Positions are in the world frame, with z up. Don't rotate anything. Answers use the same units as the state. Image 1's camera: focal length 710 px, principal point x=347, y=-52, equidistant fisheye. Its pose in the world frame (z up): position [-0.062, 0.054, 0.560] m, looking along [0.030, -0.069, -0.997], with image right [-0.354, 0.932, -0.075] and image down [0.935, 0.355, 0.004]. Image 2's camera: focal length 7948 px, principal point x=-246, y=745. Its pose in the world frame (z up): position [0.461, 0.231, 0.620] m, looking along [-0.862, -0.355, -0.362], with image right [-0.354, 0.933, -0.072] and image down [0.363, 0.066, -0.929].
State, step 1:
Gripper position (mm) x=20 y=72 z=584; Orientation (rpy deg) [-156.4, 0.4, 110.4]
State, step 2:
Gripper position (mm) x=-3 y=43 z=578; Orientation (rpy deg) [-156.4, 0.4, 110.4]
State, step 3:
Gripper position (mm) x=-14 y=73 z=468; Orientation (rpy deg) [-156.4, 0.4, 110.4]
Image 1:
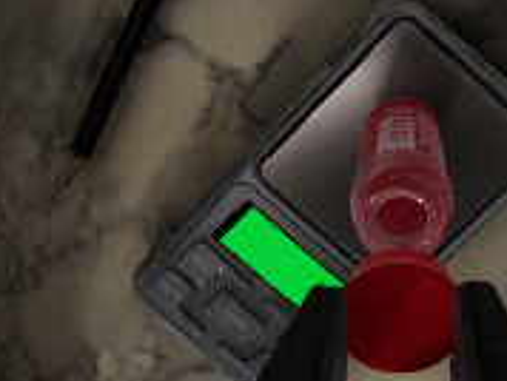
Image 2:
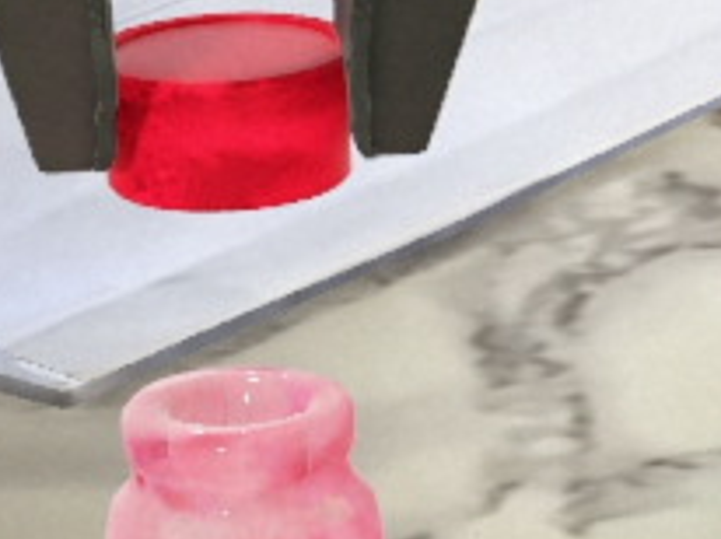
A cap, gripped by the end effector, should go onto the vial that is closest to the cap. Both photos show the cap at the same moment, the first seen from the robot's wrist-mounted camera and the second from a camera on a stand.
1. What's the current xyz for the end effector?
x=-14 y=73 z=468
